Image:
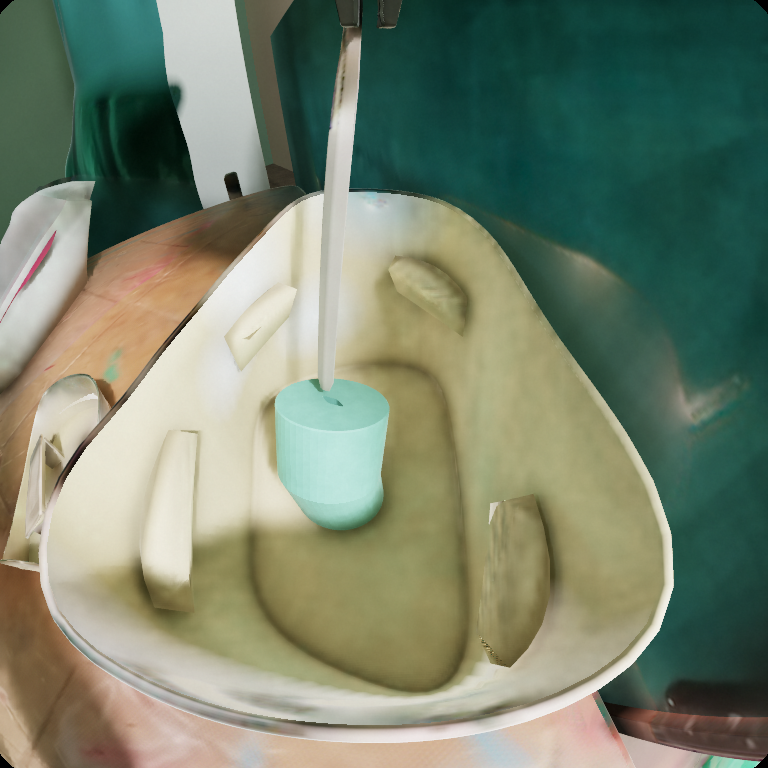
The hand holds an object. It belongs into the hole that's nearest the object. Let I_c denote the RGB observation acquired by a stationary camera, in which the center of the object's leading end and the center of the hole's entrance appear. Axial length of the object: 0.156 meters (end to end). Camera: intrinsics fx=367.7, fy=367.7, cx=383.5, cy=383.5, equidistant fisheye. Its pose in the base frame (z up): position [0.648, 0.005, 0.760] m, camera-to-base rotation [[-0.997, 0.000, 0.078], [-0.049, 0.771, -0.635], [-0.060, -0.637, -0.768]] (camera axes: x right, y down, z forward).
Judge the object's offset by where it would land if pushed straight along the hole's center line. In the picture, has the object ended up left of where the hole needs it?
Yes
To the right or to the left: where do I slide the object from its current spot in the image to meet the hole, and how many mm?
To the right, 3 mm
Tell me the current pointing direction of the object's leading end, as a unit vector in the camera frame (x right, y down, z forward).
[-0.10, 0.84, 0.53]
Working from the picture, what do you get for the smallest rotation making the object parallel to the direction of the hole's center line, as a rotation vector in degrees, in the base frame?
[8, -1, 1]
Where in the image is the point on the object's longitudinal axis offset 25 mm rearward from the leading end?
(326, 331)
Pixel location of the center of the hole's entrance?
(332, 401)
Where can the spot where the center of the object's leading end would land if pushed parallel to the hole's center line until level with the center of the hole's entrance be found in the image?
(324, 398)
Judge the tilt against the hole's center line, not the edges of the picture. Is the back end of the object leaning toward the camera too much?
Yes
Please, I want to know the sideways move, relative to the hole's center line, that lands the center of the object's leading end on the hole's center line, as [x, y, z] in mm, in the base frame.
[-3.4, 1.0, 0.0]
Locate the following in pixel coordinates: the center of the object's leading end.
(324, 389)
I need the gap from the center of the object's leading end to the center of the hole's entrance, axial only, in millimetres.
4
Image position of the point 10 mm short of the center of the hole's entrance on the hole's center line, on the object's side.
(333, 377)
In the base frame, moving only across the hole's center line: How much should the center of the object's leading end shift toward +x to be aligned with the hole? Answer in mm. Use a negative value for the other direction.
-3
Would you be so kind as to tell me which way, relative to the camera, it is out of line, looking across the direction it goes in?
Away from the camera
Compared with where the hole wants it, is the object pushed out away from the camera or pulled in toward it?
Pushed out
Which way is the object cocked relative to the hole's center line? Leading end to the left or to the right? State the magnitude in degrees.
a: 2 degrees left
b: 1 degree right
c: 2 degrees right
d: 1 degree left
c
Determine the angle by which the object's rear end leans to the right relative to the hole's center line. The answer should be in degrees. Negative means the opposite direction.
-2
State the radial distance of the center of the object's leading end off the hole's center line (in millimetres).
4
